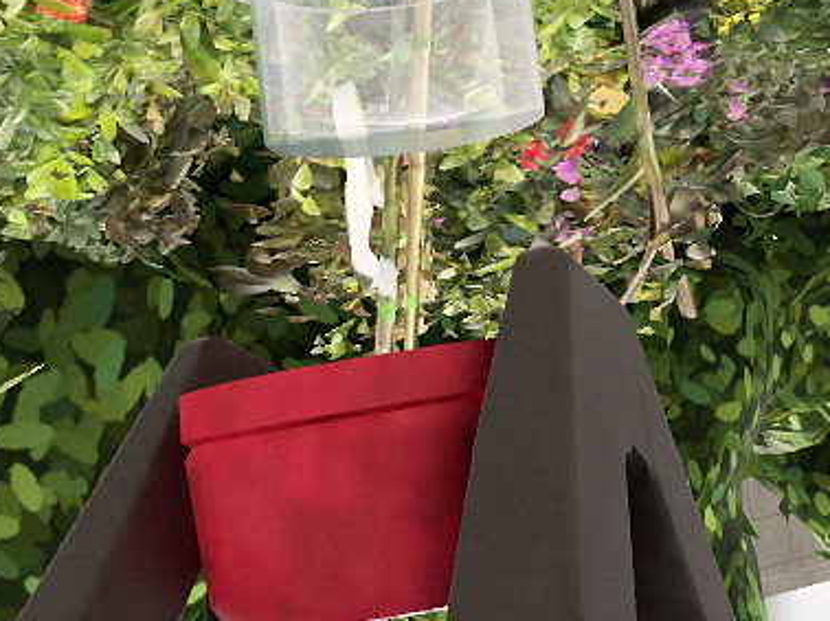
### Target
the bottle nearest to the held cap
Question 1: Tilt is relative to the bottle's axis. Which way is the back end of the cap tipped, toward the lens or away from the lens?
Toward the lens
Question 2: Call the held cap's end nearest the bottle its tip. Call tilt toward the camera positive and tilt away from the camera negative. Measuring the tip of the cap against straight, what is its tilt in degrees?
-2°
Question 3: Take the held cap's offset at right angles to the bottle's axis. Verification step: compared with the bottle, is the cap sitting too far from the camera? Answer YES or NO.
NO
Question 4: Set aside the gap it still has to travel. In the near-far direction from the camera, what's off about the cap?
It's too near the camera.
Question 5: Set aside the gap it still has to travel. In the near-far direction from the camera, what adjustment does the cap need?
Move it farther from the camera.
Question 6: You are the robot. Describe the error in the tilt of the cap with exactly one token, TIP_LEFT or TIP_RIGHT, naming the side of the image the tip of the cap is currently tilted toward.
TIP_LEFT
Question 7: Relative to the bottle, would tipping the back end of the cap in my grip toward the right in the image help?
No
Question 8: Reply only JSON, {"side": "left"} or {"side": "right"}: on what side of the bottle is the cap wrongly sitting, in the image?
{"side": "left"}
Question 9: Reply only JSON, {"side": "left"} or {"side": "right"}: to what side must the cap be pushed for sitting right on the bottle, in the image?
{"side": "right"}
